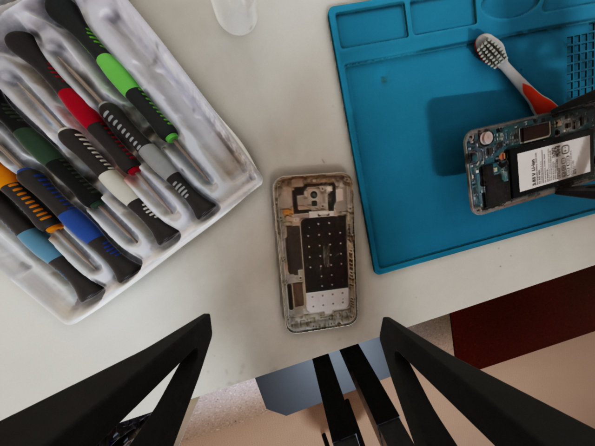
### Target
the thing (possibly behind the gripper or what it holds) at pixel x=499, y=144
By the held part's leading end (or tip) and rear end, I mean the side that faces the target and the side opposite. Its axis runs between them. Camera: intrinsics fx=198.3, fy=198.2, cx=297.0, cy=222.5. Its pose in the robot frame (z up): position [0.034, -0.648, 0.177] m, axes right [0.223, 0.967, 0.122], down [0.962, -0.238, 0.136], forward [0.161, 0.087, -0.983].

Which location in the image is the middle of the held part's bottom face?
(535, 157)

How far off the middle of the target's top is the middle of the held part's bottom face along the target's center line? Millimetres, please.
24.6 mm

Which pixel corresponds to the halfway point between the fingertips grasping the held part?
(555, 152)

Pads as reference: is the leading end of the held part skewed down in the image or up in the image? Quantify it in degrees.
Hard to tell from this view: probably between 19.0 deg up and 19.0 deg down. I'd look again from closer, or from another side.

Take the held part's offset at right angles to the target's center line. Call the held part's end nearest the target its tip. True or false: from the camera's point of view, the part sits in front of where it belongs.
False

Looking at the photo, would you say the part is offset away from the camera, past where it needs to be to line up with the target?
Yes

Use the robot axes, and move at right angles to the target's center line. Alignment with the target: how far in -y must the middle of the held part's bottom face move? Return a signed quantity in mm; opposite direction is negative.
3.0

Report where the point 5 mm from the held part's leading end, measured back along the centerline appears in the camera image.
(544, 156)

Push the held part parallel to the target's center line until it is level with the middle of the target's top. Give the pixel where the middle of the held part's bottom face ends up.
(503, 162)

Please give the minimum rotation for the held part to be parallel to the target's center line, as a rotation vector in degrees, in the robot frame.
[3, 1, 0]

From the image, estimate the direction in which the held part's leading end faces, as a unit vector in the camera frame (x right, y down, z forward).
[-0.18, -0.11, 0.98]

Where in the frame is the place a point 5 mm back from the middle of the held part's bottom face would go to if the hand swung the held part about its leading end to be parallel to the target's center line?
(543, 156)

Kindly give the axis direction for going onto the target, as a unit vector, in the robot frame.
[0.00, 0.00, -1.00]

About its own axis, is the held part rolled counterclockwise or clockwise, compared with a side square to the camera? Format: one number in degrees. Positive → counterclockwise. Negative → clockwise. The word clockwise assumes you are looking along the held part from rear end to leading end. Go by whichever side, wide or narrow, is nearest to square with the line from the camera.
4.7

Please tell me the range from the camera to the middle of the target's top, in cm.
28.4 cm

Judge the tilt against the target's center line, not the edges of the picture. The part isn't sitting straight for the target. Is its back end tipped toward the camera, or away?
Away

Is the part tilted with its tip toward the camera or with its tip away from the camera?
It's tilted 3.3° with its tip toward the camera.
